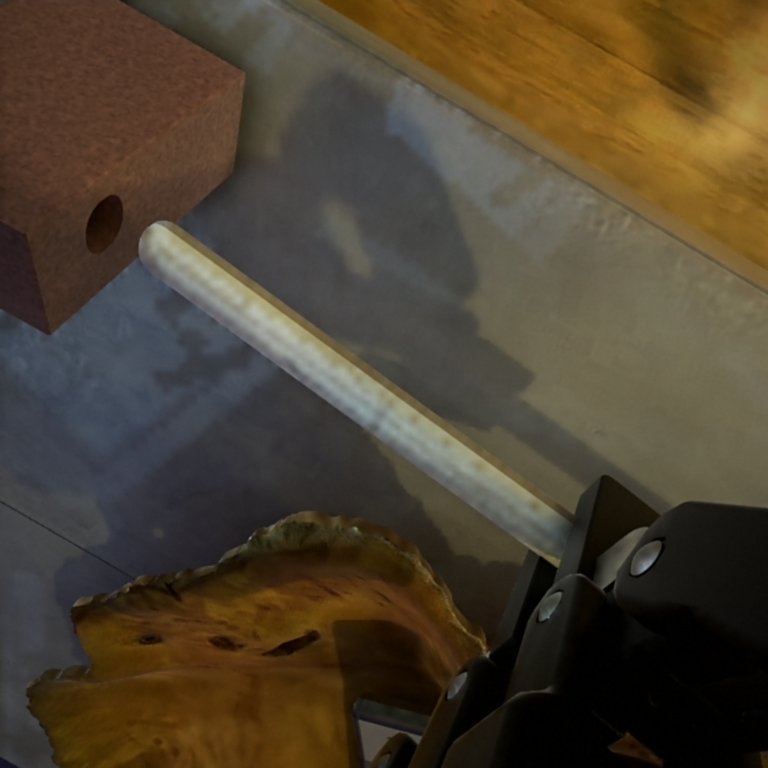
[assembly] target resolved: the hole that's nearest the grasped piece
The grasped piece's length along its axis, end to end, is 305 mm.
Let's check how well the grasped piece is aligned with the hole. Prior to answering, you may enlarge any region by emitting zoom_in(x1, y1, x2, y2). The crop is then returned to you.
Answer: zoom_in(10, 20, 350, 360)
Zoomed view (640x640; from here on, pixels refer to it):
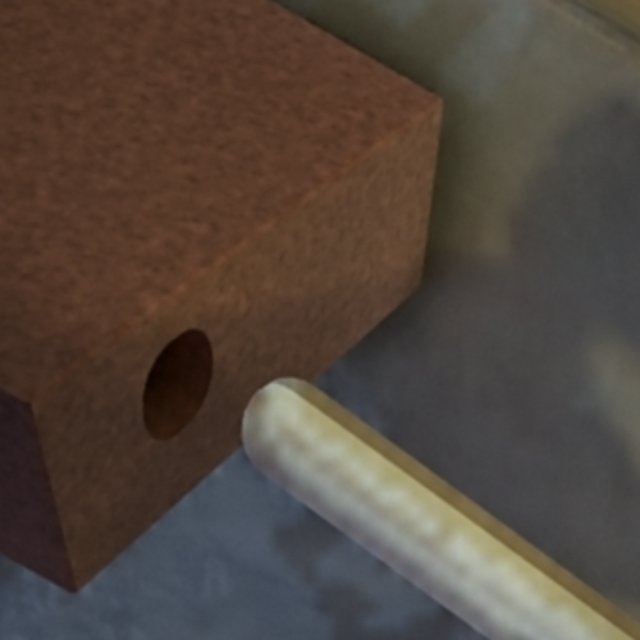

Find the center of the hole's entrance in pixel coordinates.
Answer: (178, 386)

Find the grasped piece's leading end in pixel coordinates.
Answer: (257, 408)

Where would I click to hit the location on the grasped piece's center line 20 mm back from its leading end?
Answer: (419, 523)

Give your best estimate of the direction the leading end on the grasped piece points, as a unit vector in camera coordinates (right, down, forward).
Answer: [-0.82, -0.58, 0.02]

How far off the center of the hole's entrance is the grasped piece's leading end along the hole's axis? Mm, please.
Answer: 11.1 mm

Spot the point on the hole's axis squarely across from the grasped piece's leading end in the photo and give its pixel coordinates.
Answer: (270, 438)

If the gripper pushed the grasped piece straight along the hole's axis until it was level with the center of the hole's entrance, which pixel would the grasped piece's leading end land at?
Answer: (161, 354)

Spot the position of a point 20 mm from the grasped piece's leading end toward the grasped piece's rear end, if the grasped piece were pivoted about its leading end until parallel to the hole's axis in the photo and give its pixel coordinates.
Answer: (431, 507)

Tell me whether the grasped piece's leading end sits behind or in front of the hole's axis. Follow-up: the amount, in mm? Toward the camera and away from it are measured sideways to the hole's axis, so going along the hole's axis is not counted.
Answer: 5.8 mm in front

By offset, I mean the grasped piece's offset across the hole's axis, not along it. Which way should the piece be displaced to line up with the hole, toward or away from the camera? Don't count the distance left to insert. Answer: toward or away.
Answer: away

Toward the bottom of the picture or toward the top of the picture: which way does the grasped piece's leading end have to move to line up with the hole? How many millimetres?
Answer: 2.0 mm down

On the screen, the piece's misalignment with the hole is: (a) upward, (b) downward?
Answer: (a) upward

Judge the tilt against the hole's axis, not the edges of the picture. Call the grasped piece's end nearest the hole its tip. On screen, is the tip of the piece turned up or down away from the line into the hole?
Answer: up

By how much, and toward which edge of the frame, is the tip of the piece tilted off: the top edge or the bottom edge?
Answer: 6° toward the top edge

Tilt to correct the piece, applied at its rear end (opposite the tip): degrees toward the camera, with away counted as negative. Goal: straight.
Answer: -2°

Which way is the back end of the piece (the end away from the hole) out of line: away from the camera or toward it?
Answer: Toward it

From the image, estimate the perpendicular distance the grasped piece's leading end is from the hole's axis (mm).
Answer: 6.1
